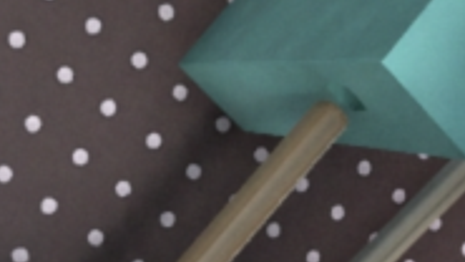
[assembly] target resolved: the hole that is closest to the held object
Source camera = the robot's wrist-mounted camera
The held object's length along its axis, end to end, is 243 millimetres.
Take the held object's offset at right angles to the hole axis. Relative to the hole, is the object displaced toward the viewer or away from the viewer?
Away from the viewer

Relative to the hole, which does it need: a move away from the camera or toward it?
toward

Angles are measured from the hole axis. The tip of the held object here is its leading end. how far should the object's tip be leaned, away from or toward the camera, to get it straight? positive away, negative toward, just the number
+4°

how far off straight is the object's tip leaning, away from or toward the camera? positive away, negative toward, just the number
-4°
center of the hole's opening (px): (346, 96)
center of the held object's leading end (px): (336, 108)
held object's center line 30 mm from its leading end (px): (219, 243)
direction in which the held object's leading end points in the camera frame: [0.66, -0.75, 0.07]
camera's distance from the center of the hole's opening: 16.8 cm
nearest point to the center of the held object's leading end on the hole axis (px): (339, 105)
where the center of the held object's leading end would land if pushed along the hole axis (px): (343, 99)
